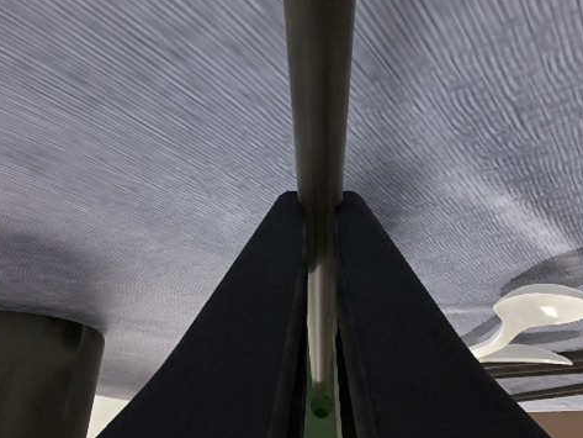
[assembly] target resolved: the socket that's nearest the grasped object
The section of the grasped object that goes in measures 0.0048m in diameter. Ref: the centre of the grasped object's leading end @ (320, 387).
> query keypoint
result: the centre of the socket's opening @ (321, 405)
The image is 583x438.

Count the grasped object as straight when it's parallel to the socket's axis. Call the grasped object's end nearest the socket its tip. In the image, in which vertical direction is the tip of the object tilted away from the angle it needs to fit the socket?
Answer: Down

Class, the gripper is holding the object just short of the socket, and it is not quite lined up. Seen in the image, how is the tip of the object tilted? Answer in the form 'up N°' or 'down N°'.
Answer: down 6°

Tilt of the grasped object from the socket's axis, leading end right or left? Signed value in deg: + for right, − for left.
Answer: 1

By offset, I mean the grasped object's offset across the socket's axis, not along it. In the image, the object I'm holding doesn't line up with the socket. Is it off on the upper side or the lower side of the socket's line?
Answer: upper

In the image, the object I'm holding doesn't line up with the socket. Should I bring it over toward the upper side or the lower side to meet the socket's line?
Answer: lower
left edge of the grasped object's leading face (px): (312, 387)
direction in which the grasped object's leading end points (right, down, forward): [-0.03, 0.59, 0.81]
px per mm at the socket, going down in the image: 4.0
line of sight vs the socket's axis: 6°

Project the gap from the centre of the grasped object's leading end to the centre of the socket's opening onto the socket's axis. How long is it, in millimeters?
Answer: Can't tell exactly when looking along the axis: roughly 0 to 10 mm. A look from the side would settle it.
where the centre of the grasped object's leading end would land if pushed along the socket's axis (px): (320, 388)
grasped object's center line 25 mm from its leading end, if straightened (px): (322, 371)
